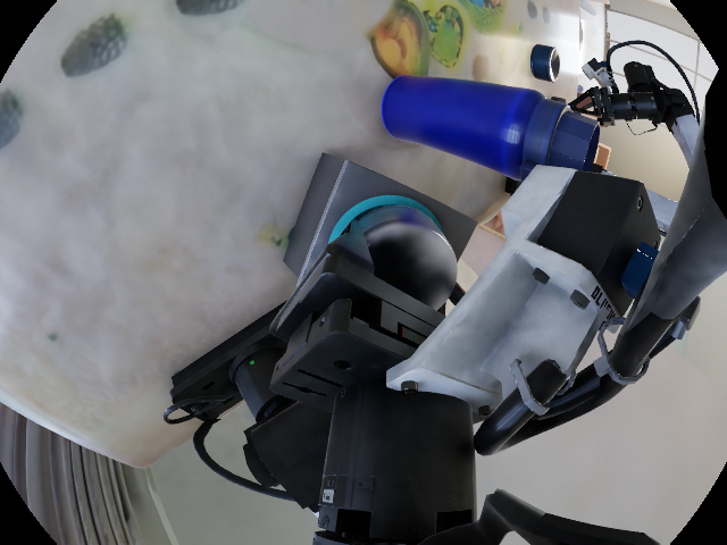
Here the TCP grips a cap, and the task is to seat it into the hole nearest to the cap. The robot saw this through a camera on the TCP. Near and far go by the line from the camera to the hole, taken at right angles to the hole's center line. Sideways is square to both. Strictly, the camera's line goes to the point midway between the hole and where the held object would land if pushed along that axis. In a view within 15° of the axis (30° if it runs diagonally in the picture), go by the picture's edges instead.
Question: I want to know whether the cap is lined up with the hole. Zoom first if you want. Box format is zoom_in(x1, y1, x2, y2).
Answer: zoom_in(300, 160, 470, 330)
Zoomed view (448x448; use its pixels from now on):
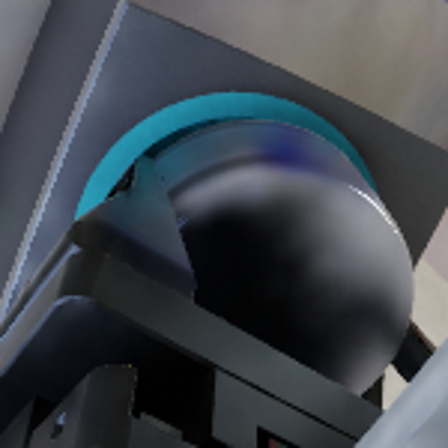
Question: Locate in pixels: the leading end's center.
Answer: [247, 248]
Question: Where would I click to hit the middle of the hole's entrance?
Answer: [232, 252]
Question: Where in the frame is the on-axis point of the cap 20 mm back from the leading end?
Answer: [260, 284]
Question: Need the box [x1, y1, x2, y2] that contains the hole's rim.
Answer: [95, 117, 361, 372]
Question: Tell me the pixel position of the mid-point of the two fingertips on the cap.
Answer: [264, 250]
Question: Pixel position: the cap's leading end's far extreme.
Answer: [301, 343]
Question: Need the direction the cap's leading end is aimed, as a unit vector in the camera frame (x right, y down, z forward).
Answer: [-0.07, -0.48, 0.87]
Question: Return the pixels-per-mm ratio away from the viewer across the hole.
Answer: 3.4
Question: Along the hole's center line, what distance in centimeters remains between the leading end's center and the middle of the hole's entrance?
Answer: 0.50 cm
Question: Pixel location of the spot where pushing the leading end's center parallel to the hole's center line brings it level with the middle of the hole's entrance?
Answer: [243, 242]
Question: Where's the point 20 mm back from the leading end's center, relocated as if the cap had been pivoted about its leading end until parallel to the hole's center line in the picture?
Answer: [264, 276]
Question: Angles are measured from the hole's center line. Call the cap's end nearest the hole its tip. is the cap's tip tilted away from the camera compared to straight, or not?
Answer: no
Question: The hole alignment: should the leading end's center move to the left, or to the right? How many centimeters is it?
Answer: Left, 0.38 cm
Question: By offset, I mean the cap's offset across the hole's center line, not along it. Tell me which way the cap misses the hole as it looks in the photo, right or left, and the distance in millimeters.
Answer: Right, 3.8 millimeters
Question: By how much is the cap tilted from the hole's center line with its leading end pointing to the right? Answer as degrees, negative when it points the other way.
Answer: 5
